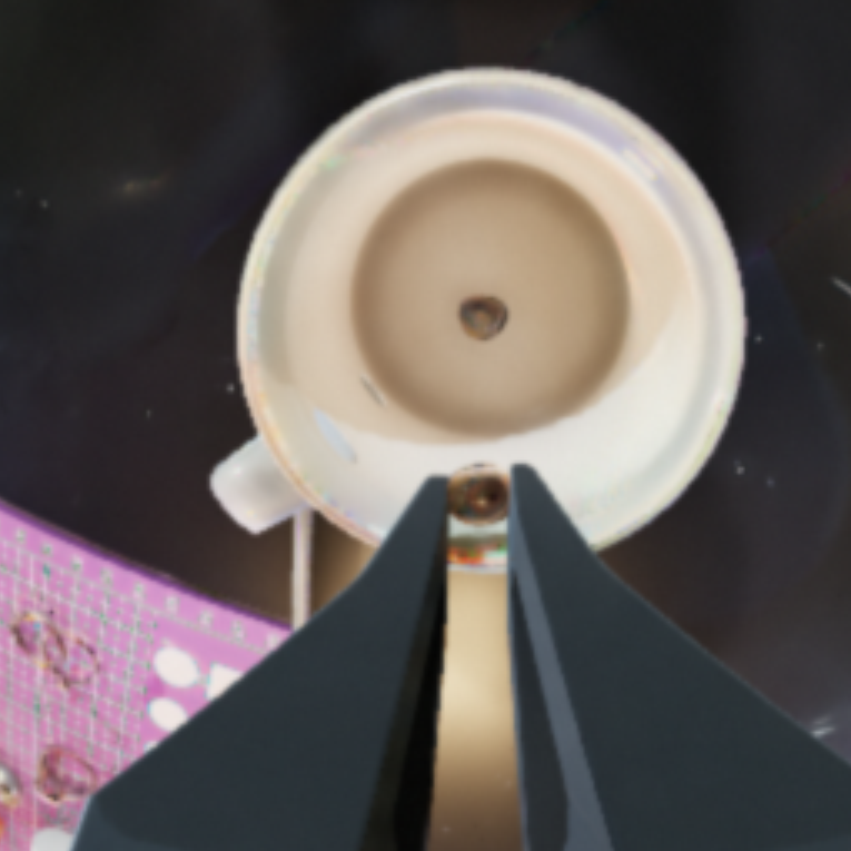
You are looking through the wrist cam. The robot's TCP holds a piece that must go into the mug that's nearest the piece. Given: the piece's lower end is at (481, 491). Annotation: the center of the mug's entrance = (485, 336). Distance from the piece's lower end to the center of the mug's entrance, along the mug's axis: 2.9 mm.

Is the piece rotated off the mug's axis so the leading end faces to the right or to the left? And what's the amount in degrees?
Can't tell exactly from this view: probably between 11° left and 41° right. I'd look again from closer, or from another side.
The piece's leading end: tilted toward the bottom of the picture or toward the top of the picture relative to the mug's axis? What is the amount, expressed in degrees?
Unclear from this view: somewhere between 39° up and 14° down. A closer look or another angle would help.
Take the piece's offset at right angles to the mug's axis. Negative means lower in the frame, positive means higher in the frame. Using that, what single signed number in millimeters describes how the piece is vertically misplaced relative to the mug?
-23.0 mm
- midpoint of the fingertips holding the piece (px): (478, 501)
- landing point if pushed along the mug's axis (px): (480, 484)
